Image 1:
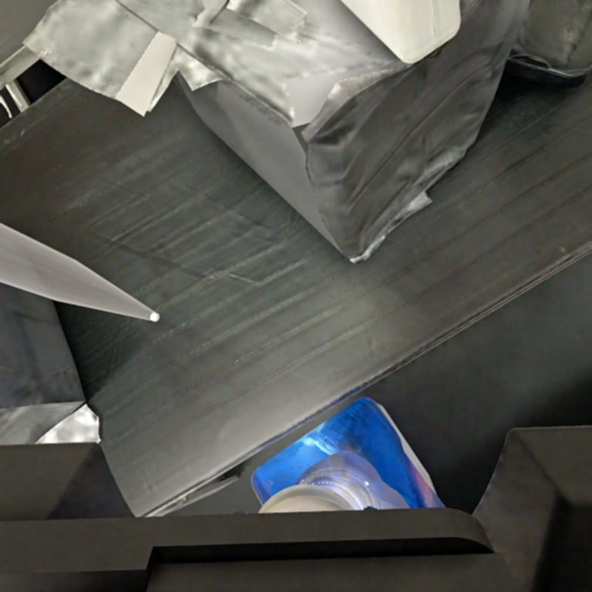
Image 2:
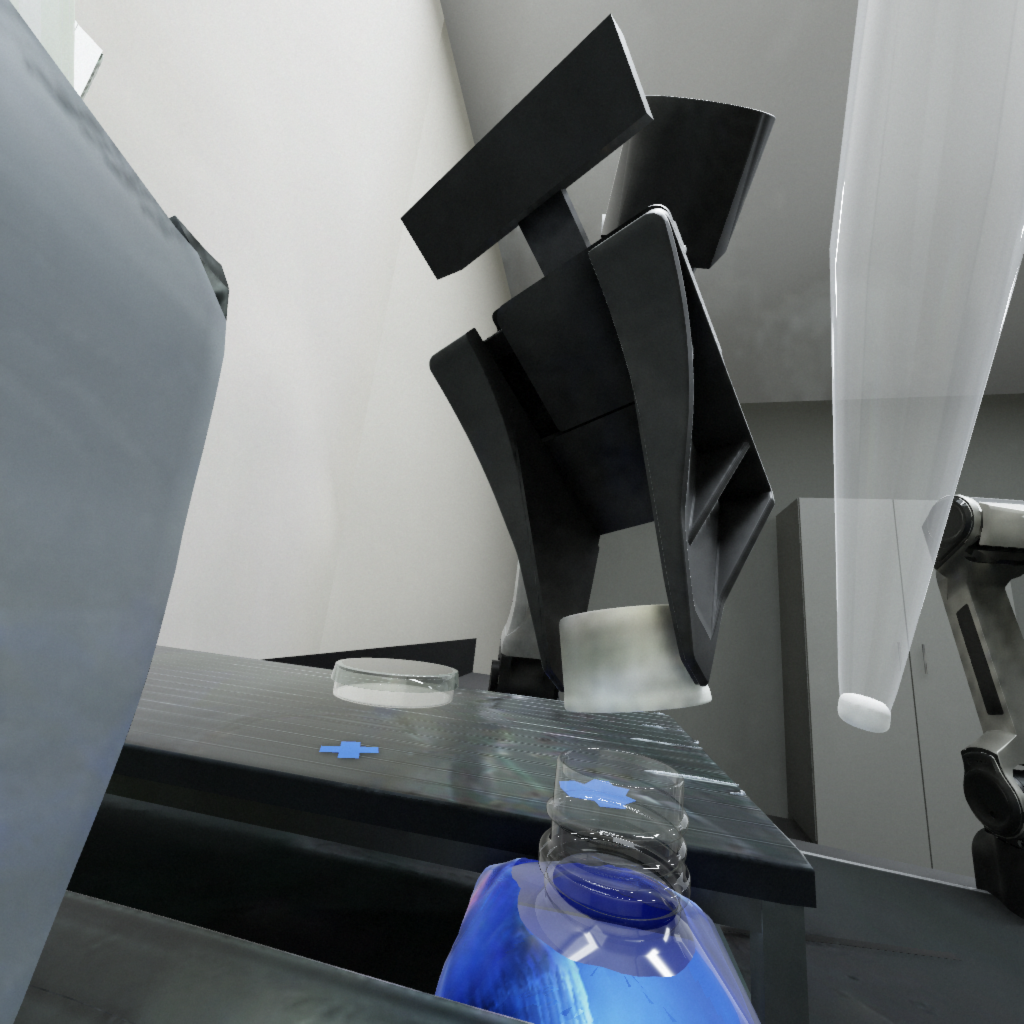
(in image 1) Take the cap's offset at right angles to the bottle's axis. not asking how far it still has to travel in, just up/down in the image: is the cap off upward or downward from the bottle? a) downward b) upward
a

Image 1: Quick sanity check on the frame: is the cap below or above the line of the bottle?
Below

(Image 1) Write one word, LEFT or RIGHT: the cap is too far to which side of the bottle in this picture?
LEFT

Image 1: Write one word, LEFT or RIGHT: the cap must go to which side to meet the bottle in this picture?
RIGHT

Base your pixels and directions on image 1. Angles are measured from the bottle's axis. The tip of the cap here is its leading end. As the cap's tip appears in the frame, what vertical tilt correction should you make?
Tip tilted up

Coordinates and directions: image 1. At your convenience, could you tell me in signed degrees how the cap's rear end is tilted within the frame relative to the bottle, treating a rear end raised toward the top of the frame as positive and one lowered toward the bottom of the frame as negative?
+2°

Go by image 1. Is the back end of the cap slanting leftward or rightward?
It slants rightward.
